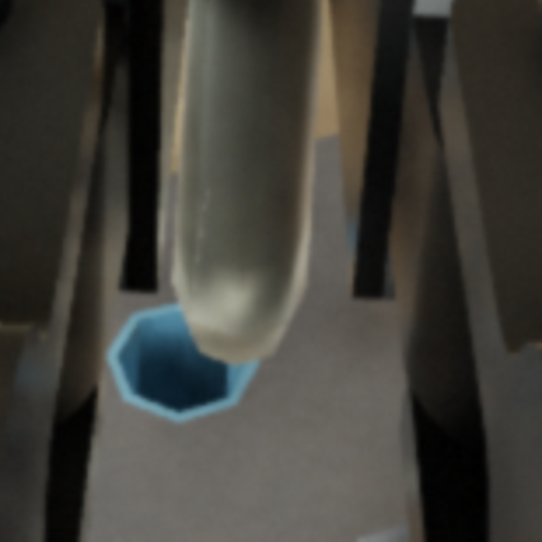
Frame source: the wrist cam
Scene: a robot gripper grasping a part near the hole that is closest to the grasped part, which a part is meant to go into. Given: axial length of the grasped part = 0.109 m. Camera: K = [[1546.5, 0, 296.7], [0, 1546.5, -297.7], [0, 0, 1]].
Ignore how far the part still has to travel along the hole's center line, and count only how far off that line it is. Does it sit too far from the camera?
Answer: No.
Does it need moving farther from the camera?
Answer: Yes.
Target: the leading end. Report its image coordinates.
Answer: (237, 326)
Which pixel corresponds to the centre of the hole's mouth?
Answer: (183, 357)
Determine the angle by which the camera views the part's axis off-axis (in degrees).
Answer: 44°
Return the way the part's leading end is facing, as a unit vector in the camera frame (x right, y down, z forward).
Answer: [-0.06, 0.91, 0.41]
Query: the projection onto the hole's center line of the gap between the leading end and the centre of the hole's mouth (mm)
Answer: 8.6 mm
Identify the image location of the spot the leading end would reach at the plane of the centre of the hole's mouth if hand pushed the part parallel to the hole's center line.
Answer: (231, 403)
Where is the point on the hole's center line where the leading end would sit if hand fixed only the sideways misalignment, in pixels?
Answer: (187, 281)
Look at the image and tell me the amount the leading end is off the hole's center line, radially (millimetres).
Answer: 6.2 mm
